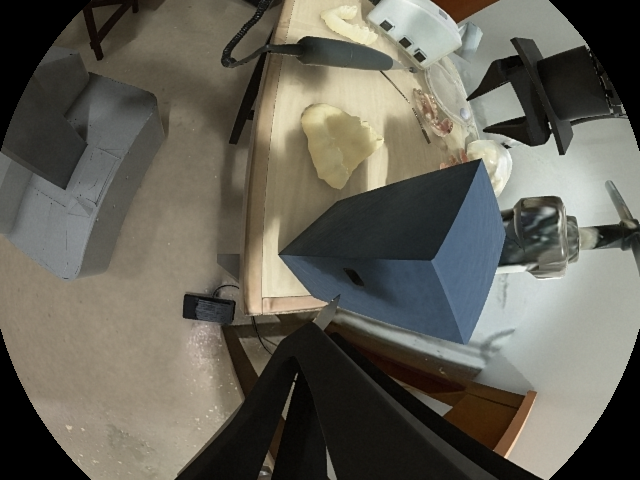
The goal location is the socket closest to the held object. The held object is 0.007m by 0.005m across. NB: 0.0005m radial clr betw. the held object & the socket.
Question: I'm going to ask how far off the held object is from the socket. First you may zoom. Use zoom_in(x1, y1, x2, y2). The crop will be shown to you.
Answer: zoom_in(280, 240, 380, 340)
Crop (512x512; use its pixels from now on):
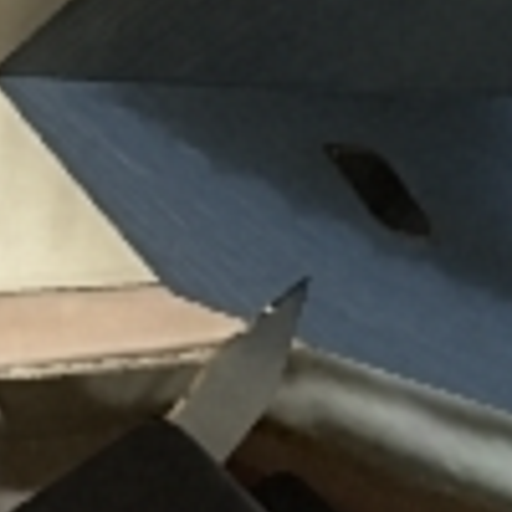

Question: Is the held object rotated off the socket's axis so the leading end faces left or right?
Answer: left

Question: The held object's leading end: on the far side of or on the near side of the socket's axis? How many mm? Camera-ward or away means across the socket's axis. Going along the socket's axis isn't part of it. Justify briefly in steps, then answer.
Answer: Leading end at (308, 278), socket at (381, 194)
Gap along the axis ≈ 6.4 mm
Pushed straight in, it lands at (362, 217)
Its miss has a component of 30.4 px to the far side
Scale that way ≈ 5.22 px/mm
Offset = 30.4 / 5.22 = 5.8 mm
So: far side, 5.8 mm

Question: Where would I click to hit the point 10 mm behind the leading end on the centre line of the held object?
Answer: (229, 388)

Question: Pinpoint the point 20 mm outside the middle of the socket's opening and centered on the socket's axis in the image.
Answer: (190, 407)

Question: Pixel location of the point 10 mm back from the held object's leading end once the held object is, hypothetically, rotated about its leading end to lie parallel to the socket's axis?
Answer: (217, 379)
